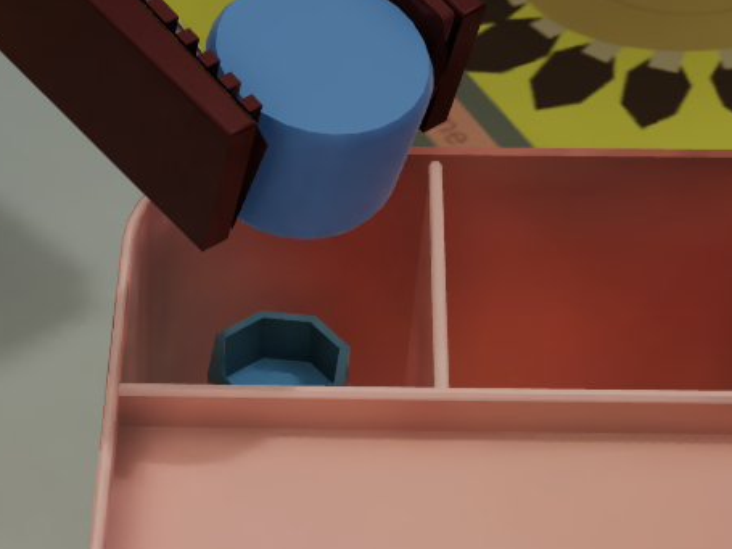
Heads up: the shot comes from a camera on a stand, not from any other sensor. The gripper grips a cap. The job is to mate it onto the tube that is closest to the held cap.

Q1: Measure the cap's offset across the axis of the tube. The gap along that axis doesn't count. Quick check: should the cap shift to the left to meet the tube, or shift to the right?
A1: It should shift to the left.
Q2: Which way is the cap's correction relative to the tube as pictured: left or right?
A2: Left
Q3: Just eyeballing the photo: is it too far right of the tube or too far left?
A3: It's too far right.
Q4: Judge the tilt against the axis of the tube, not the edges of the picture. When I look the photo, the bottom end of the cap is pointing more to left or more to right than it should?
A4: left
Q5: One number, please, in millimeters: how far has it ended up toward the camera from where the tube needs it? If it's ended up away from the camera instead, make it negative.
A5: +9.9 mm
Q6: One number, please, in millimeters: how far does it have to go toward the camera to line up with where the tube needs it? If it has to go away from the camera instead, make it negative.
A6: -9.9 mm
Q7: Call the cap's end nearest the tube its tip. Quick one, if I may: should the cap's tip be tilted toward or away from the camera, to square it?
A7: Toward
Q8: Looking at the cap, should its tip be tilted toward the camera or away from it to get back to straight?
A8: toward
